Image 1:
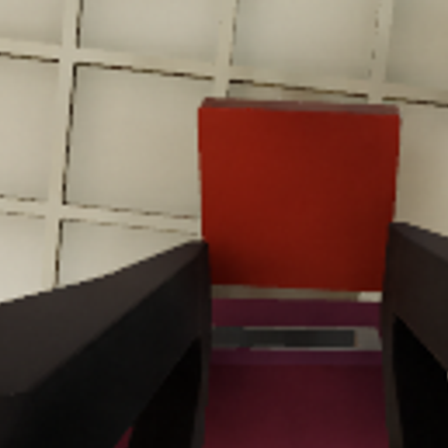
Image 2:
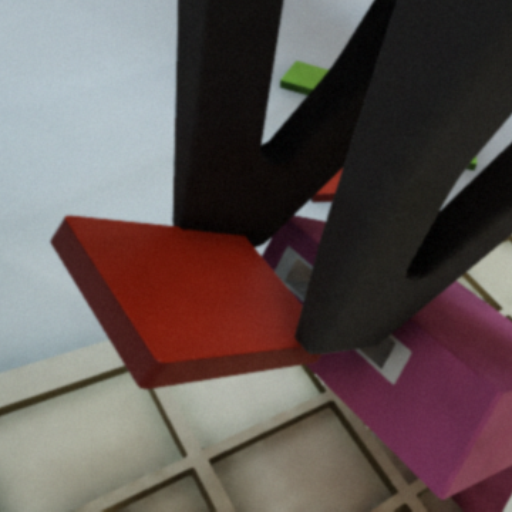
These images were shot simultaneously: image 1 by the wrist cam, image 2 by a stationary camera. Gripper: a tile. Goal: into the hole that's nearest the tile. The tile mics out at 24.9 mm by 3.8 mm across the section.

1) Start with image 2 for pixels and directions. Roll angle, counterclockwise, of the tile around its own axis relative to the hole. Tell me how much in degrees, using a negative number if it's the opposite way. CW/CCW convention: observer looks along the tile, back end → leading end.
-9
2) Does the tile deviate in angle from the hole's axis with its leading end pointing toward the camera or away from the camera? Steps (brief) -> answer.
If it were straight, the tile would be seen about 49° from end-on
It's seen about 46° from end-on
Its back end leans 49 - 46 = 3° toward the camera, so its leading end points away from the camera
=> Away
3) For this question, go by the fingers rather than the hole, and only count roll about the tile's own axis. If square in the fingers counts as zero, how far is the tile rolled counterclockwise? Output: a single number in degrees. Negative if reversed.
-4
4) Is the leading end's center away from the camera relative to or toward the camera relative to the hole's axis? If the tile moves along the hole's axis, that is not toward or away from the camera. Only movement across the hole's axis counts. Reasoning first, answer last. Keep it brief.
Image 2: leading end at [278, 294], hole at [336, 310]
Image 1: leading end at [296, 282], hole at [268, 337]
Let g be the gap along the axis, d the offset away from image 2's camera, and s the offset downward in image 2
s ≈ -2.1 mm
In image 2 it looks 8.4 mm out along the axis: 0.69 g + 0.72 d + 0.01 s = 8.4
In image 1 it looks 3.4 mm across the axis (right is positive): 0.81 d - 0.59 s = 3.4
Solving: g = 9.4 mm, d = 2.7 mm
=> Away
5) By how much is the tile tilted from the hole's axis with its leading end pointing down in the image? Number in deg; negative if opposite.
-2
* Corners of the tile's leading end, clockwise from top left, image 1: [207, 271], [388, 279], [388, 293], [203, 284]
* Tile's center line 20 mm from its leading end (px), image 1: [299, 143]
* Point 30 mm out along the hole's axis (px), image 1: [281, 137]
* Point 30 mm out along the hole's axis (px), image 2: [145, 307]
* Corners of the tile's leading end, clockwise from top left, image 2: [242, 232], [333, 342], [318, 362], [230, 251]
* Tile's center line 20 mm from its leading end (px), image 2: [143, 295]
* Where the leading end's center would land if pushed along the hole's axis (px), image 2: [325, 296]
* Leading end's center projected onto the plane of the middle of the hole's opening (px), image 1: [291, 339]
